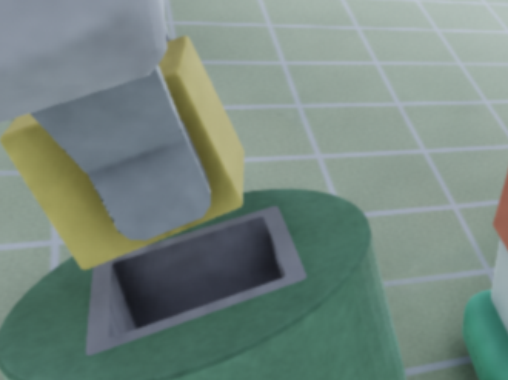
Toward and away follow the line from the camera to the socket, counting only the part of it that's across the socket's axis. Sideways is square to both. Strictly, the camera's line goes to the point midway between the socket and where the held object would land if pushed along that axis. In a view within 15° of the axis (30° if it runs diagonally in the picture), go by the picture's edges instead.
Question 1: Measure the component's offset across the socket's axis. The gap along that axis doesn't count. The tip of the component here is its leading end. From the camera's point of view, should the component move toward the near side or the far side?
Toward the near side.

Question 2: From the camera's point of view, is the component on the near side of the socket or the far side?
The far side.

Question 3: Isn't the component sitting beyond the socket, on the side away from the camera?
Yes

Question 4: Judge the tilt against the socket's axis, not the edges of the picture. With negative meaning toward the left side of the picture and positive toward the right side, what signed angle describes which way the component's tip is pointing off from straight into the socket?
+9°

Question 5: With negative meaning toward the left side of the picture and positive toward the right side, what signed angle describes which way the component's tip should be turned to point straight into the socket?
-9°

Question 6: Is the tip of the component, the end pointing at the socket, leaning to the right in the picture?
Yes

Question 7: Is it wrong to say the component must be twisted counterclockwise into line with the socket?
No

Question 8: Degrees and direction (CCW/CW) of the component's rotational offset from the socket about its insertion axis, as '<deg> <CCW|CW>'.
7 CW

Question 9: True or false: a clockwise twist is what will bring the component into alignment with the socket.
False
